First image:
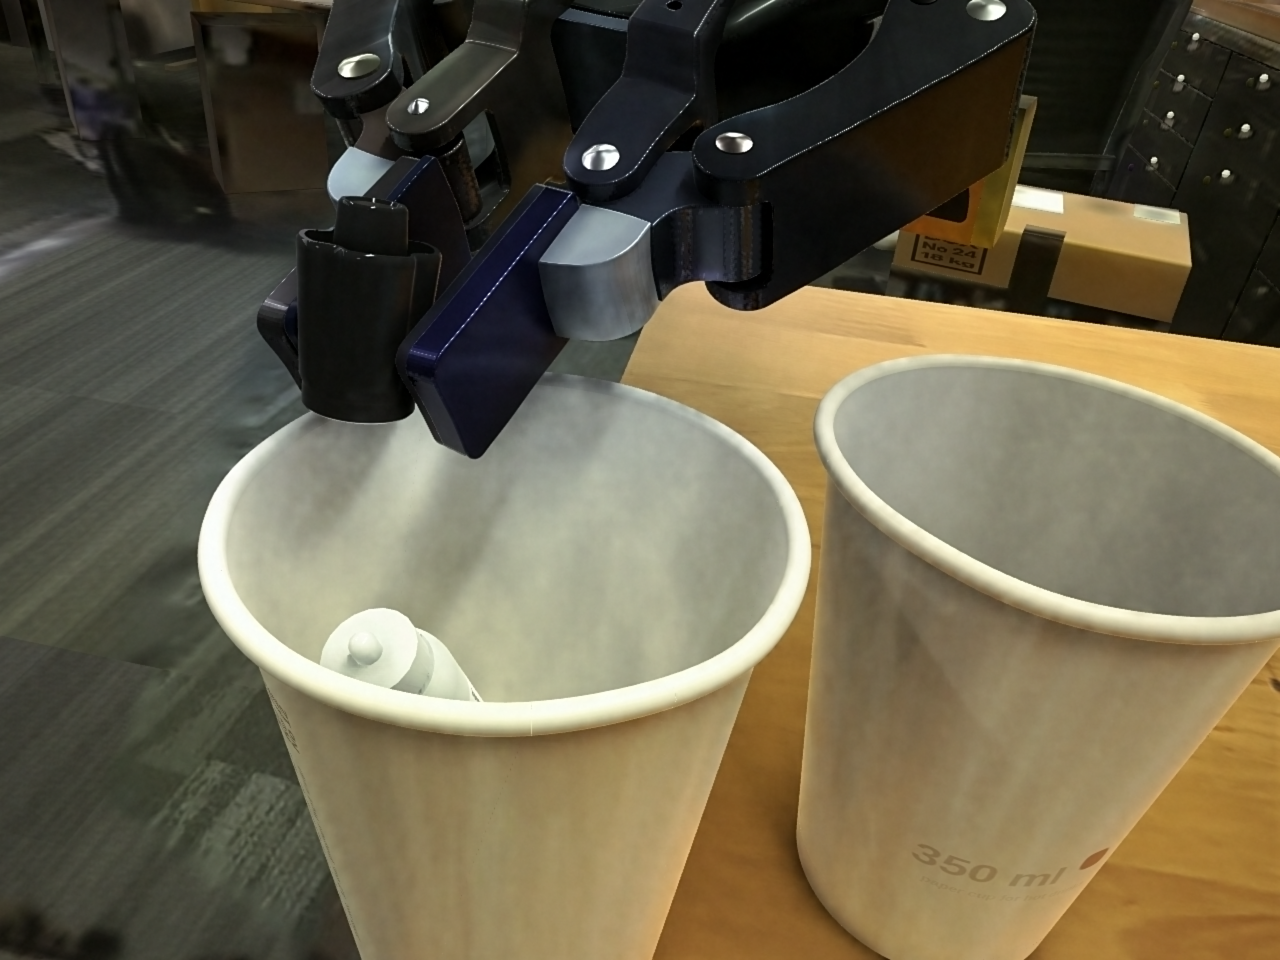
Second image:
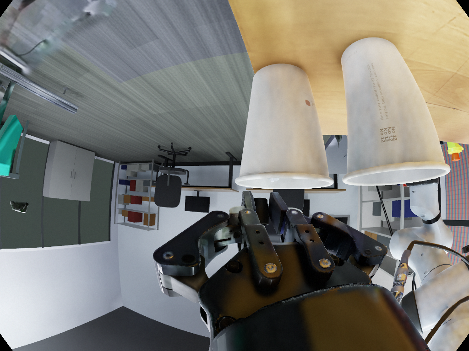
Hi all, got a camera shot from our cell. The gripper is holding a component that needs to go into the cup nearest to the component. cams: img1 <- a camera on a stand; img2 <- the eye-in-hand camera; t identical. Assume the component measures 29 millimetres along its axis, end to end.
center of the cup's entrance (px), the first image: [519, 498]
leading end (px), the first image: [358, 405]
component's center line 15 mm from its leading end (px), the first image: [366, 303]
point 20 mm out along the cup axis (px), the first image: [521, 378]
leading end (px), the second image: [258, 199]
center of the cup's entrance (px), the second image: [284, 184]
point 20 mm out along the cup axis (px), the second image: [283, 207]
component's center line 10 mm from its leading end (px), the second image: [258, 210]
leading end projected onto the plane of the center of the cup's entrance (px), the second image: [259, 185]
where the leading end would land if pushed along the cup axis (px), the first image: [365, 484]
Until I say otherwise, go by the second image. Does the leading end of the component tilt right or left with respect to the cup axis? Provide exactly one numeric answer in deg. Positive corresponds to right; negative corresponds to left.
-2.9
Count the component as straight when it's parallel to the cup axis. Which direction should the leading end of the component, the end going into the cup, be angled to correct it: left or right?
right
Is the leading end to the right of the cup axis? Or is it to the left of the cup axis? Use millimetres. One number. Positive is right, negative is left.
-22.8
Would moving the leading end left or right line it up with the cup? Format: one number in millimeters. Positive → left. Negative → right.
-22.8
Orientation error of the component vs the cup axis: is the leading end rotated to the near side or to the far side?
far side
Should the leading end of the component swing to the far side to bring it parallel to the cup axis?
no
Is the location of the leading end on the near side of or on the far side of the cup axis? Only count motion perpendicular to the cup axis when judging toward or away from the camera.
far side
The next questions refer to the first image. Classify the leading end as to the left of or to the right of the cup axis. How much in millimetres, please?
22.7 mm left
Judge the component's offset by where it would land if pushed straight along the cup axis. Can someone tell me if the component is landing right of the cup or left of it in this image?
It's landing left of it.
